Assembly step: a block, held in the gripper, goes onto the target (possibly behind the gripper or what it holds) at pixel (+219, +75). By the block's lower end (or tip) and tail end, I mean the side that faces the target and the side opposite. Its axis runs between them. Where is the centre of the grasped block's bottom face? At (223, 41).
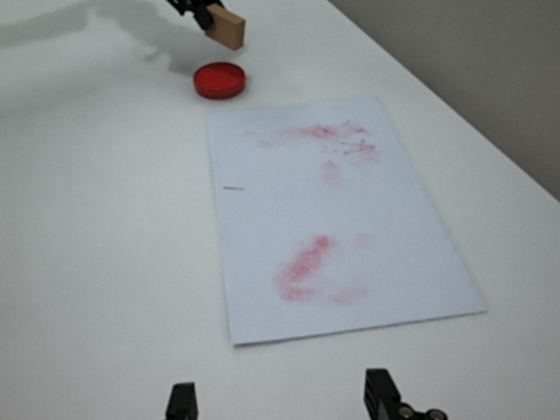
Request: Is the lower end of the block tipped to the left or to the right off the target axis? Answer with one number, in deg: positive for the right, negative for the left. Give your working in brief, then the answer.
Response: Lower end at (223, 41)
20 mm back along its center line: (224, 22)
If it were straight, that would be at (221, 22)
The difference has a component of 3.0 px to the right
At about 0.9 px/mm, that's 3.0 / 0.9 = 3.3 mm
Its tail end leans asin(3.3 / 20) = 9° that way, so its lower end points to the left
=> -9
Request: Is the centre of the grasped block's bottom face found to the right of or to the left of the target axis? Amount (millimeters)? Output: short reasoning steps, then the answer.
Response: Lower end at (223, 41), target at (219, 75)
Gap along the axis ≈ 36.5 mm
Pushed straight on, it lands at (227, 71)
Its miss has a component of 8.5 px to the right
Scale that way ≈ 0.82 px/mm
Offset = 8.5 / 0.82 = 10.4 mm
=> Right, 10.4 mm
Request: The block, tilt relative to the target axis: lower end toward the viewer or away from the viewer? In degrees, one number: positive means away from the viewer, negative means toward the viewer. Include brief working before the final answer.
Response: If it were straight, the block would be seen about 64° from end-on
It's seen about 63° from end-on
Its tail end leans 64 - 63 = 1° toward the viewer, so its lower end points away from the viewer
=> 1
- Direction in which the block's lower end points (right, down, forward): [-0.14, 0.56, 0.82]
